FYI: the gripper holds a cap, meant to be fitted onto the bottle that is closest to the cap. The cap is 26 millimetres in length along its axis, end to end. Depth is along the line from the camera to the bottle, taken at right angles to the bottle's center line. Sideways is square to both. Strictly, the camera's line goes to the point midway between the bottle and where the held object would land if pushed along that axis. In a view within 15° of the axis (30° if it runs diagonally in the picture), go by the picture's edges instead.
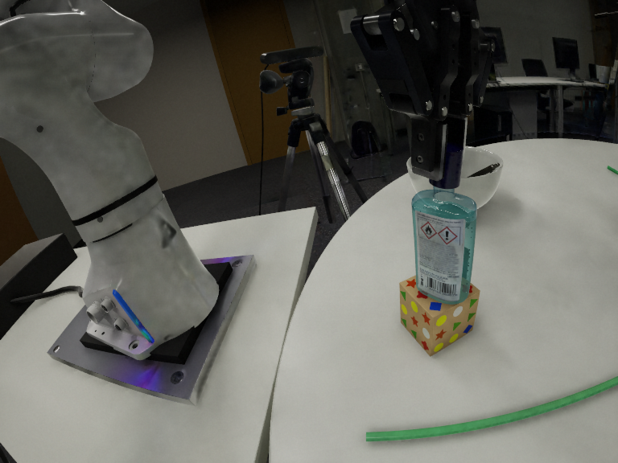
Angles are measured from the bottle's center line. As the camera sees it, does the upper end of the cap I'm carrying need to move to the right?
No
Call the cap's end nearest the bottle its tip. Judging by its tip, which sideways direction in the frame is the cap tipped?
Left
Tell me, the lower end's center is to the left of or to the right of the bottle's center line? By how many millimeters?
1 mm right
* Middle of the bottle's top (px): (444, 195)
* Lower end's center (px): (444, 182)
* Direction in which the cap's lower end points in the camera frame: [0.13, 0.83, 0.54]
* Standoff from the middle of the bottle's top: 9 mm
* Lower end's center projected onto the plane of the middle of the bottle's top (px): (445, 194)
